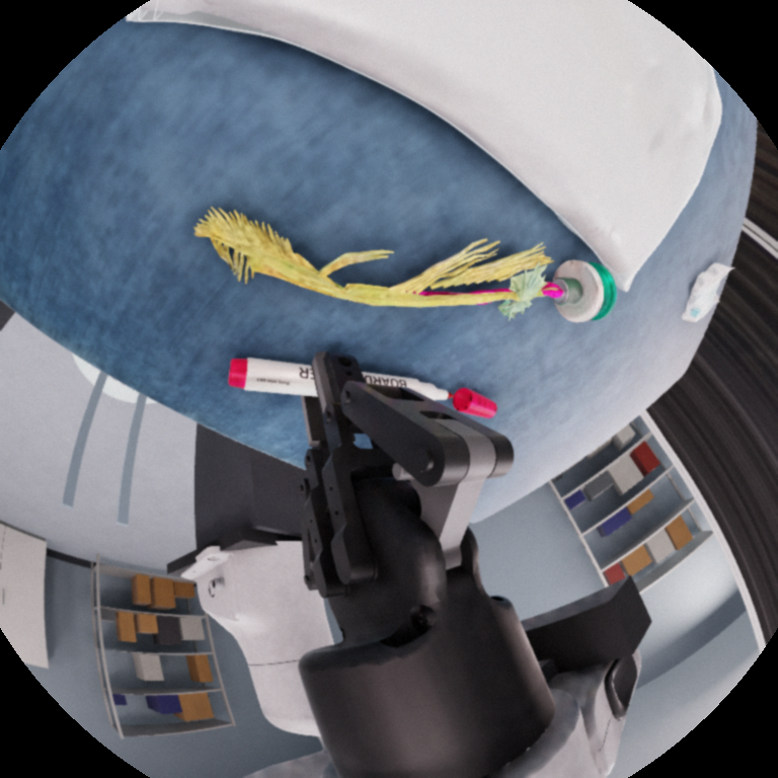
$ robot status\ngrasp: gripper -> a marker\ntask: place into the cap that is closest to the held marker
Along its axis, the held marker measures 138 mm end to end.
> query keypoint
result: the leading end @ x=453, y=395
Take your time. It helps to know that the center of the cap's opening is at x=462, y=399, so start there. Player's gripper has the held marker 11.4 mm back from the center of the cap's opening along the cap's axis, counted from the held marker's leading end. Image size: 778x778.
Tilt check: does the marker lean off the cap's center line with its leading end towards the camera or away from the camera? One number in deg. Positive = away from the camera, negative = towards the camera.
-7
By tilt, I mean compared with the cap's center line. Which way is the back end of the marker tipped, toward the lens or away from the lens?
Away from the lens
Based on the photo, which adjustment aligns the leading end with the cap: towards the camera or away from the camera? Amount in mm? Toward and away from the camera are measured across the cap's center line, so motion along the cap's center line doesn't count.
1 mm away
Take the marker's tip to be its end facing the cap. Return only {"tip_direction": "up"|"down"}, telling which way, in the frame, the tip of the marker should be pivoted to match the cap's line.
{"tip_direction": "down"}
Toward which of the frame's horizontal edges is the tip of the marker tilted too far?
Toward the top edge
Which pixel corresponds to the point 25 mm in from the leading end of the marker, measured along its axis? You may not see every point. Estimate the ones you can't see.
x=423, y=392
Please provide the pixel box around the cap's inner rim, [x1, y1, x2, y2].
[454, 390, 469, 408]
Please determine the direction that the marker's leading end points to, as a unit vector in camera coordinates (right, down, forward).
[0.85, 0.09, 0.51]
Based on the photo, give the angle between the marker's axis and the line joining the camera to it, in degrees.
47
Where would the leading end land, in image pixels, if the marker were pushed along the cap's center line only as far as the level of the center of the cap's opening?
x=462, y=399
